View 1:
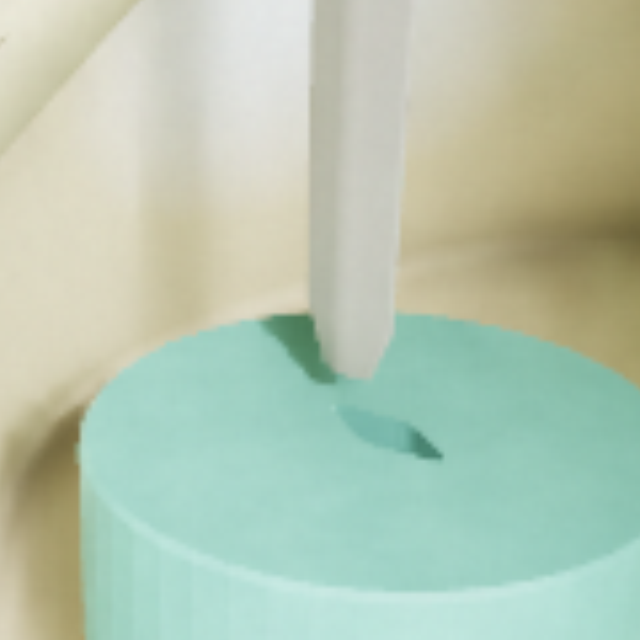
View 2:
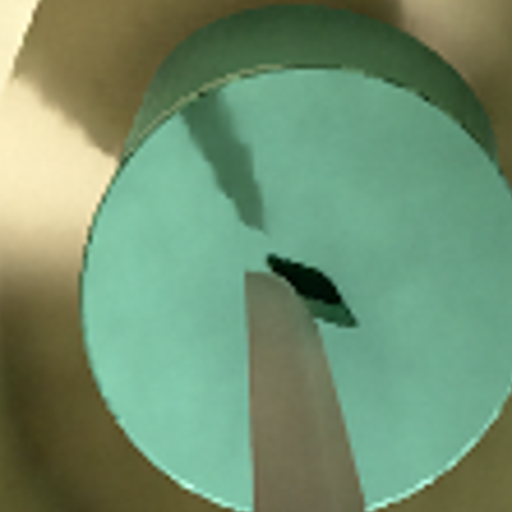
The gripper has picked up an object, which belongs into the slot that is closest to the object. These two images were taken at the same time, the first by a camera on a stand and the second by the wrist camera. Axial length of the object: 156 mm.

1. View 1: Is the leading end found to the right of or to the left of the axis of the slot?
Left

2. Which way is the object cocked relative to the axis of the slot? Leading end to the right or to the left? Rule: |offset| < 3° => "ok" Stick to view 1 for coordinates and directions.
ok

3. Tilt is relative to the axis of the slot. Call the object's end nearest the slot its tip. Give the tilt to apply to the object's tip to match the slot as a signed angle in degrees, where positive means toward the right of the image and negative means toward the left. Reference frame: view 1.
-2°

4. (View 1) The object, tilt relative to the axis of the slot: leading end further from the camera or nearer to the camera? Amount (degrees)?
Further, 8°

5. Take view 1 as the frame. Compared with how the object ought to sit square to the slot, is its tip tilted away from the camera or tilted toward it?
Away from the camera

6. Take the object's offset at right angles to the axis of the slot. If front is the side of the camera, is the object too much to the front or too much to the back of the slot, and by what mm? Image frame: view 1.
Too much to the back, 1.5 mm.
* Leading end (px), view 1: x=346, y=370
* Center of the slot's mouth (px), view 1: x=386, y=432
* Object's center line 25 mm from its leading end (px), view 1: x=354, y=62
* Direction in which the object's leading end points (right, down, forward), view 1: [-0.10, 0.84, 0.53]
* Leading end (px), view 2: x=278, y=285
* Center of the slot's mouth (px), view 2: x=310, y=292
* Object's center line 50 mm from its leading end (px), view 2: x=298, y=443
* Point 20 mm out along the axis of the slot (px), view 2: x=322, y=314
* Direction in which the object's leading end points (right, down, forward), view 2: [-0.13, -0.13, 0.98]
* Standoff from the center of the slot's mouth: 4.2 mm
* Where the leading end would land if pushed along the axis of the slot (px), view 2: x=276, y=281
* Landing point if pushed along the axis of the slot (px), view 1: x=343, y=420
